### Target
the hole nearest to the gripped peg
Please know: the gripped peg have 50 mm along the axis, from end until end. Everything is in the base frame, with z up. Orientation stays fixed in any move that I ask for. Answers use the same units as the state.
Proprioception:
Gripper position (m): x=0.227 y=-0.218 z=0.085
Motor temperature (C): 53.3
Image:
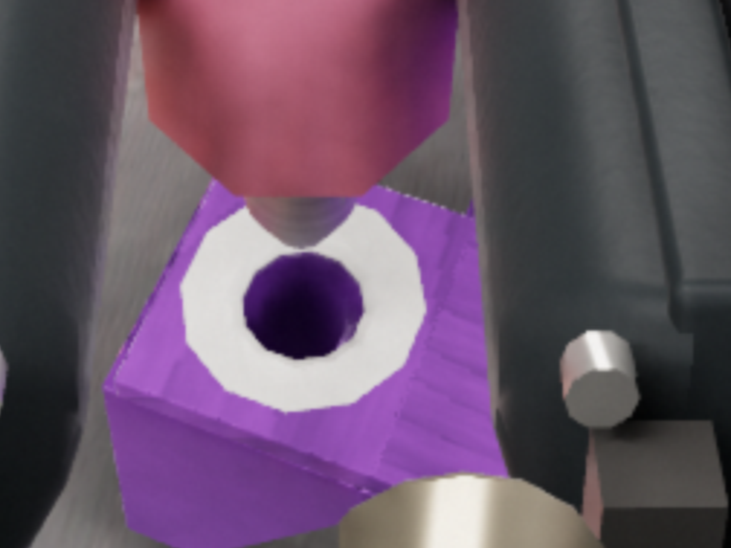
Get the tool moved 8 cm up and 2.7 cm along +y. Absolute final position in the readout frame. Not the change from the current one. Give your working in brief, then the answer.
Now at x=0.227 y=-0.218 z=0.085
Move by x=0.000 y=0.027 z=0.080
x: 0.227 + 0.000 = 0.227
y: -0.218 + 0.027 = -0.191
z: 0.085 + 0.080 = 0.165
Answer: x=0.227 y=-0.191 z=0.165
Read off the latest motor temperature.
53.3 C
